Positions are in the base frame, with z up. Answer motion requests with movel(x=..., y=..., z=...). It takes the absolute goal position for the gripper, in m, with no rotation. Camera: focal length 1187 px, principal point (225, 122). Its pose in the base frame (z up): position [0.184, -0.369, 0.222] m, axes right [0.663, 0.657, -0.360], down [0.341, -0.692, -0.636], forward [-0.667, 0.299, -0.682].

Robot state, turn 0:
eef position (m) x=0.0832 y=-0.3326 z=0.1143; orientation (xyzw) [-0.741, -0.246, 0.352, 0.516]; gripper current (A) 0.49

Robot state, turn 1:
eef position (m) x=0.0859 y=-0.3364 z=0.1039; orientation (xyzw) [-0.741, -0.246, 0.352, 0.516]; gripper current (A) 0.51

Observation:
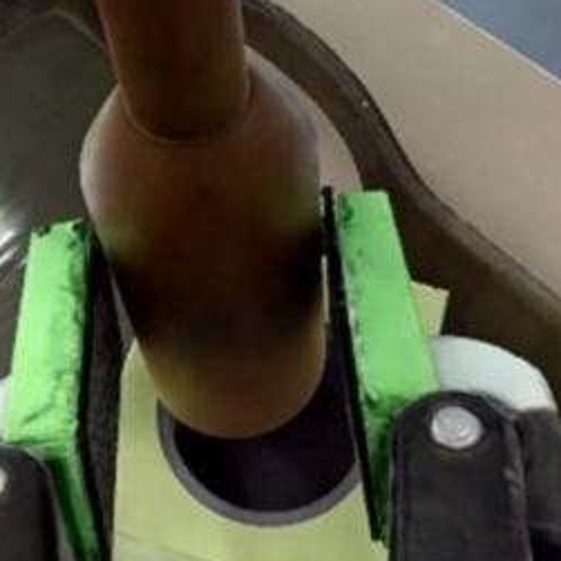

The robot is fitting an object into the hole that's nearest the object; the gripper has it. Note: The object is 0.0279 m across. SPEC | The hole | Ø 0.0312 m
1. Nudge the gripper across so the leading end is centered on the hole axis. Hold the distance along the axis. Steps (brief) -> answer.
Now at x=0.0859 y=-0.3364 z=0.1039
Move by x=0.0081 y=-0.0023 z=-0.0035
x: 0.0859 + 0.0081 = 0.0940
y: -0.3364 - 0.0023 = -0.3387
z: 0.1039 - 0.0035 = 0.1004
So: movel(x=0.0940, y=-0.3387, z=0.1004)
